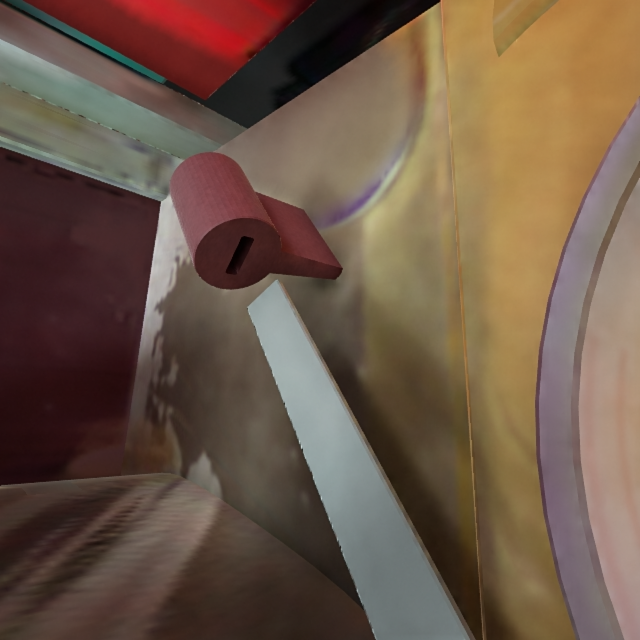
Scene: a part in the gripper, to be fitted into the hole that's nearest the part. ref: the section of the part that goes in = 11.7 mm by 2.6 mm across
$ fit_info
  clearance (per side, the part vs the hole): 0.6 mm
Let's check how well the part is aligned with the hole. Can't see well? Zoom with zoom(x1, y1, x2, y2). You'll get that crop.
zoom(160, 200, 430, 470)
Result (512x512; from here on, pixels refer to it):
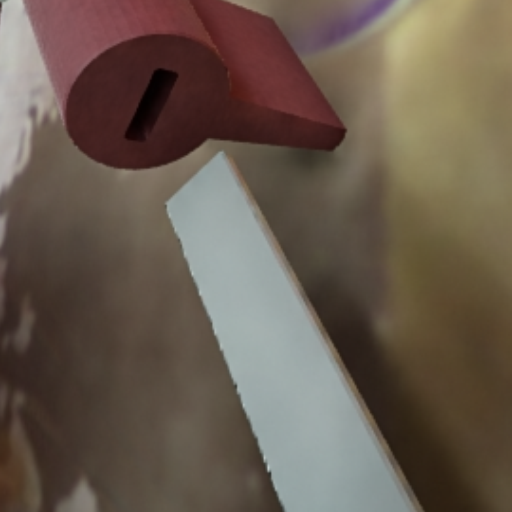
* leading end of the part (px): [197, 180]
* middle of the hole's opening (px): [150, 106]
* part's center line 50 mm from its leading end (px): [323, 455]
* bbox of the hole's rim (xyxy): [122, 67, 180, 142]
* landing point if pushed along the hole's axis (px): [176, 133]
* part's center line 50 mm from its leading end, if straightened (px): [344, 495]
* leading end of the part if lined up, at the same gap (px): [172, 154]

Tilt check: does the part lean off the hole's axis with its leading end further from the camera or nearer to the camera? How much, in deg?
further, 11 deg

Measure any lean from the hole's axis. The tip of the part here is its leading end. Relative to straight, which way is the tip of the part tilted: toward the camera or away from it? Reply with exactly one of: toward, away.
away

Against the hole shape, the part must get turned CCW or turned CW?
CCW

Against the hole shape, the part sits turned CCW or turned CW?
CW

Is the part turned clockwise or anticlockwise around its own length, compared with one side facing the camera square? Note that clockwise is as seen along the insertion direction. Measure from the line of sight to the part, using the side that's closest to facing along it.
anticlockwise

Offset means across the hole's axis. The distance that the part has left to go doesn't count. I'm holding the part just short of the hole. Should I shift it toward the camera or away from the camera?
I should shift it toward the camera.

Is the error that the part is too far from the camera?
Yes
